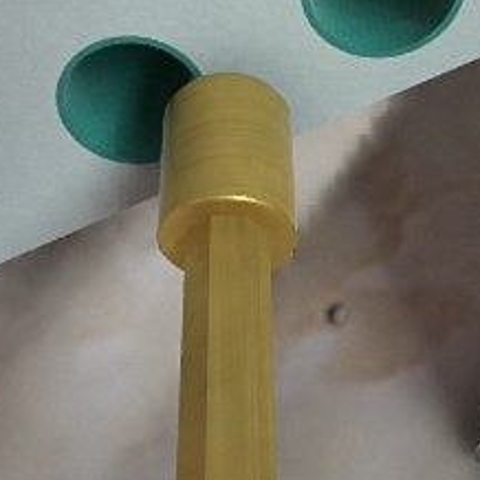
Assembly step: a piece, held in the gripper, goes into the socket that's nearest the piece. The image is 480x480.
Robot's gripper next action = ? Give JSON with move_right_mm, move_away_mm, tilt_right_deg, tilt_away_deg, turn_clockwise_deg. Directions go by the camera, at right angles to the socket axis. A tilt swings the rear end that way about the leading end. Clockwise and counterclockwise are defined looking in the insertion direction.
{"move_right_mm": -12.9, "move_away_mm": 1.3, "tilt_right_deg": -1, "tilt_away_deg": -12, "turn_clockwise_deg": 0}
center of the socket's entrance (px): (133, 102)
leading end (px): (227, 110)
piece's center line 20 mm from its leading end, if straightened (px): (226, 204)
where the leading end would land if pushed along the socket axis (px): (228, 101)
